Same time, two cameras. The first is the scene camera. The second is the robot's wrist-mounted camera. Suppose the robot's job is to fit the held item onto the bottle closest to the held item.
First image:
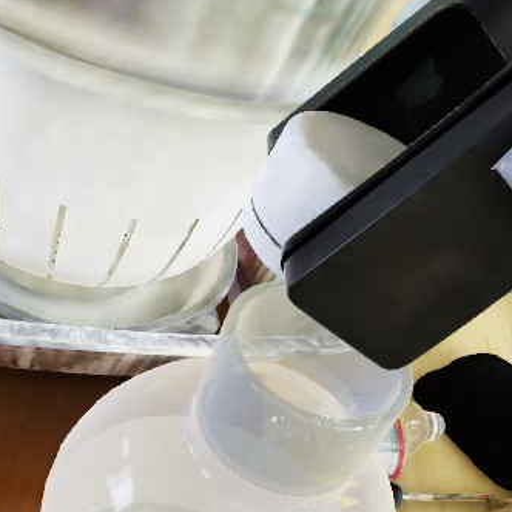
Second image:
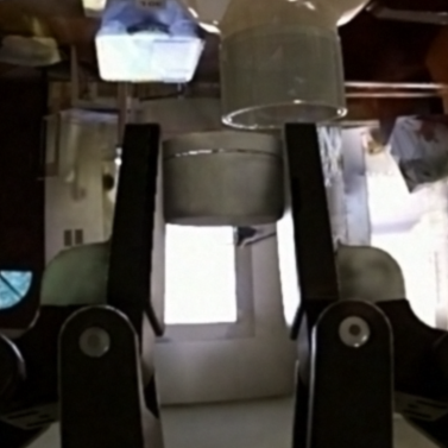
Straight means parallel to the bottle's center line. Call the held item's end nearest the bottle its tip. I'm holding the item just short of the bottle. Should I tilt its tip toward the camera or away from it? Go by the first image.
Away from the camera.
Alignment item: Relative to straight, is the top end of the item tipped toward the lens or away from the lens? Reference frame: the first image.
The top end is tipped 2.9° away from the lens.
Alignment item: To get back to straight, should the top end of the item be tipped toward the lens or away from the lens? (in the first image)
The top end should be tipped 2.9° toward the lens.
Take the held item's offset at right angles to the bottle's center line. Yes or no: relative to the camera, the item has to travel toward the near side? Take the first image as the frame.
Yes
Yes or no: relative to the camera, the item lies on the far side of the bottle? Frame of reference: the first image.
Yes
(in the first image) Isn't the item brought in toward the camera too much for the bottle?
No
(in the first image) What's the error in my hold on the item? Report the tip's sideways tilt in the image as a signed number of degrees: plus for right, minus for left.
-4.4°
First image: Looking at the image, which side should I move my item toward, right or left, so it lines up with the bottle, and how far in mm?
Right, 5.6 mm
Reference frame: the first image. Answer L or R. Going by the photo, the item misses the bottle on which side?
L
